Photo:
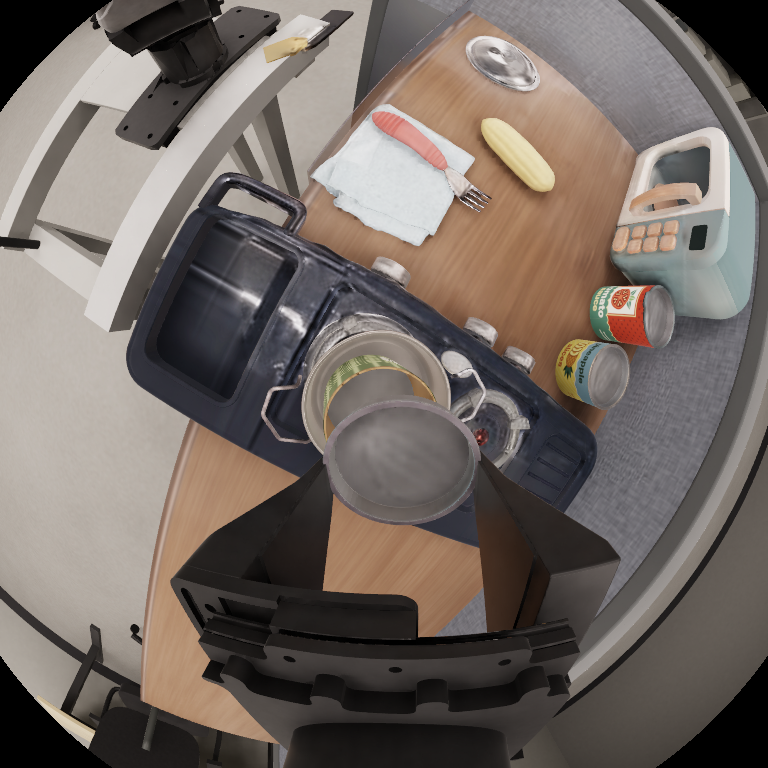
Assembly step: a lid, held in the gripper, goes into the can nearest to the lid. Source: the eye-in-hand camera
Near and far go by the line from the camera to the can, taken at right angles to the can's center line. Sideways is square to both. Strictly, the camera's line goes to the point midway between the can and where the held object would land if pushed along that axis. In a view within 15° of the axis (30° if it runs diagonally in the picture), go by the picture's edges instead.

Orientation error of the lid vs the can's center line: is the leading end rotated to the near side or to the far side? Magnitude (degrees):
near side, 5.2 deg
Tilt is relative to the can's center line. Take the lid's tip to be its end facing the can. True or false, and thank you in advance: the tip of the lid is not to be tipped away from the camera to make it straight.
False
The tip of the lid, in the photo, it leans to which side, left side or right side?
right
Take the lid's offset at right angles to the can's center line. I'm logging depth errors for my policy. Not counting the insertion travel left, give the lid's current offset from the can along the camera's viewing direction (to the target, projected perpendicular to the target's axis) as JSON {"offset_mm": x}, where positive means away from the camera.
{"offset_mm": 2}
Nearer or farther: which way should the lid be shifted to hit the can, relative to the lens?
Nearer
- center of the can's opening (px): (382, 424)
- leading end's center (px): (401, 456)
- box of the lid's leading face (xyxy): [333, 394, 470, 505]
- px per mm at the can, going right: 1.9
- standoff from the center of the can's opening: 38 mm
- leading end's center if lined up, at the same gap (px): (396, 454)
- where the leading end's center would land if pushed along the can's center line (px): (386, 427)
